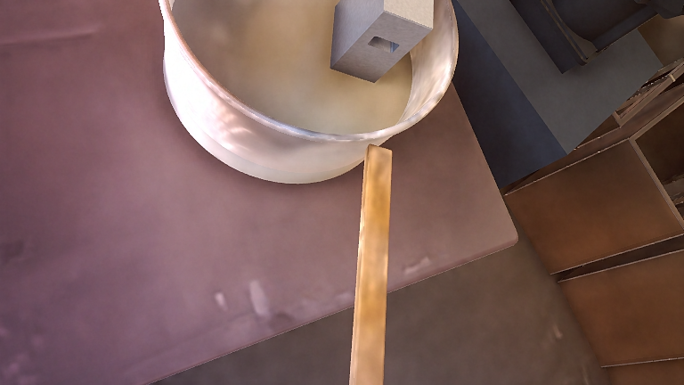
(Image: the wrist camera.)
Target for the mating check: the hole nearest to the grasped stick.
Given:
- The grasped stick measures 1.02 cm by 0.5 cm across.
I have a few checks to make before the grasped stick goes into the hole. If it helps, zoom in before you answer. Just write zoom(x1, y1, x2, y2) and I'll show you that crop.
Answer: zoom(220, 0, 520, 300)
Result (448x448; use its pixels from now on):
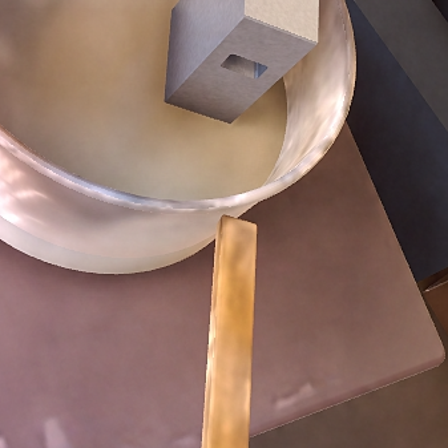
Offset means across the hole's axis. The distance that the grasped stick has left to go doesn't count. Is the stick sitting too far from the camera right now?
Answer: No
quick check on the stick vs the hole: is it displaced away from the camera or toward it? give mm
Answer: toward the camera, 1.6 mm
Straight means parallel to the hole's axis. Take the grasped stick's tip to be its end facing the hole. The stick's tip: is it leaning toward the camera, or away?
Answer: away
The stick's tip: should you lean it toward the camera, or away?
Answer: toward
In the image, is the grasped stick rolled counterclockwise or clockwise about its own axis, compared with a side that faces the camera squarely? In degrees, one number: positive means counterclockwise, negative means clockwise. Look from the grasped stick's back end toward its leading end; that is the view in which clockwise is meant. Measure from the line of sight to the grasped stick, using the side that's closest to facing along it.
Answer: -22
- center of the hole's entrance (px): (244, 66)
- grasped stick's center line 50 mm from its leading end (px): (228, 386)
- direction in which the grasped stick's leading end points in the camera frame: [0.07, -0.81, 0.59]
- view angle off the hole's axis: 55°
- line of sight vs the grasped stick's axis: 50°
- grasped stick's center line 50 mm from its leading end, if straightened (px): (228, 405)
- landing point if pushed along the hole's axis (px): (244, 63)
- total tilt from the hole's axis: 13°
